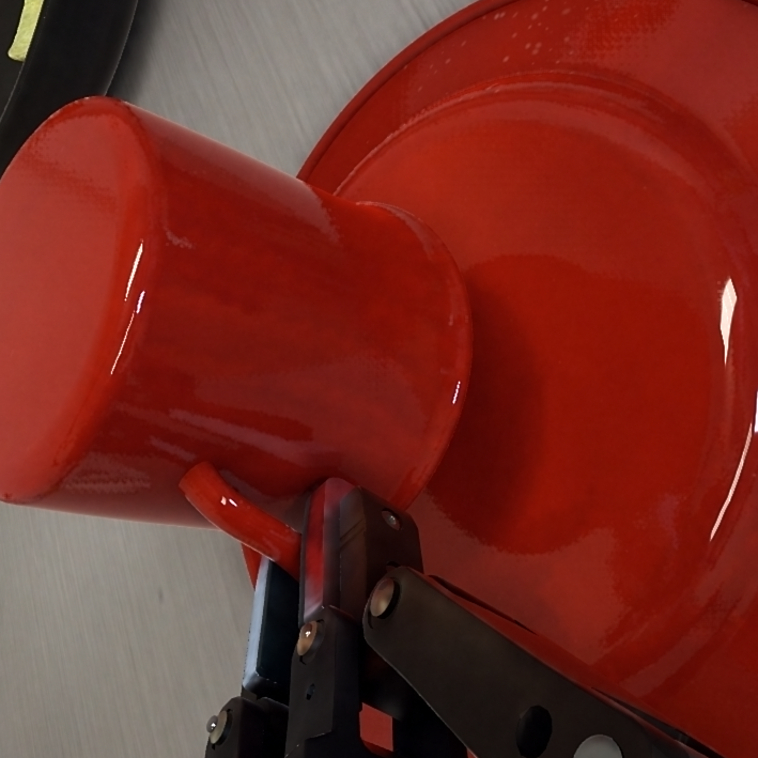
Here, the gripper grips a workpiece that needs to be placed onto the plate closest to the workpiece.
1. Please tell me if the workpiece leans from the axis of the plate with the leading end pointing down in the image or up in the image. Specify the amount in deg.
Down, 5.6°

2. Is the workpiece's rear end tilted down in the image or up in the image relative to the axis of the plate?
Up

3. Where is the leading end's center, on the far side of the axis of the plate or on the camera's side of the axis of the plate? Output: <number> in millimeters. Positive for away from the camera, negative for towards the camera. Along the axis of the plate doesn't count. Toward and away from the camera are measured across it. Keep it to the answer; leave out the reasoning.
6.3

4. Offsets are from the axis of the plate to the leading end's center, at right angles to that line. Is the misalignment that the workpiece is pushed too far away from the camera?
Yes
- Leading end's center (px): [334, 376]
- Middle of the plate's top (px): [443, 392]
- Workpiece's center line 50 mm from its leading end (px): [168, 330]
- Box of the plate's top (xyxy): [286, 147, 681, 648]
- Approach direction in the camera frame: [0.69, 0.09, 0.72]
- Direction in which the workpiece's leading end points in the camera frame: [0.67, 0.18, 0.71]
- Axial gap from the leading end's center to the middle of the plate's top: 36.4 mm
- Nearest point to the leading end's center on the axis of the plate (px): [351, 378]
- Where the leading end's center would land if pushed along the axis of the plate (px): [426, 390]
